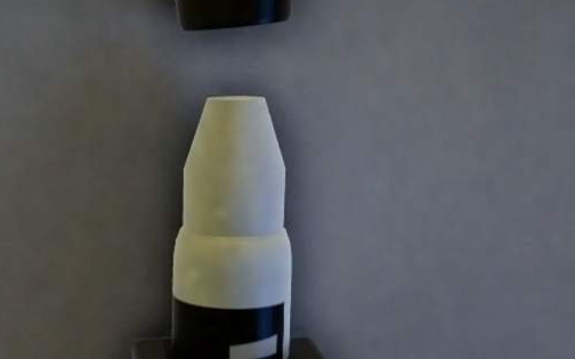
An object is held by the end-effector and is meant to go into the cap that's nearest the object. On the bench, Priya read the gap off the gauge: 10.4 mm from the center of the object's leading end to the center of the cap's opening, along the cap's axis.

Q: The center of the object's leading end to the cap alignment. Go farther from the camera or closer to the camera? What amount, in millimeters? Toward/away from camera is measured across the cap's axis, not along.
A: Hard to tell from this view: somewhere between 7.0 mm closer and 6.0 mm farther. A closer look or another angle would help.

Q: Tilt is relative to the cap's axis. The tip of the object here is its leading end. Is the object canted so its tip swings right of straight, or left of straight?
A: Right

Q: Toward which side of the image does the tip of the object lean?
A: Right

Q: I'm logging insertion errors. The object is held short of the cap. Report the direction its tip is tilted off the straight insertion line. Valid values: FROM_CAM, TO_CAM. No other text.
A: FROM_CAM

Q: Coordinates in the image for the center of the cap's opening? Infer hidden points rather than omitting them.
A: (234, 22)

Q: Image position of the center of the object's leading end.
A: (235, 98)

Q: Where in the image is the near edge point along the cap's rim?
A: (235, 25)

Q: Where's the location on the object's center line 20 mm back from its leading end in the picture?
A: (232, 236)

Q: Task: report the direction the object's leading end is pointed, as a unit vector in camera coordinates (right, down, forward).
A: [-0.02, -0.97, -0.26]

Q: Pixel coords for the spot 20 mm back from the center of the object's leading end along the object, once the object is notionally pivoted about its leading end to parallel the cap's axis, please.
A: (242, 235)

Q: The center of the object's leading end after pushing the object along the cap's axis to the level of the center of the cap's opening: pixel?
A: (232, 22)
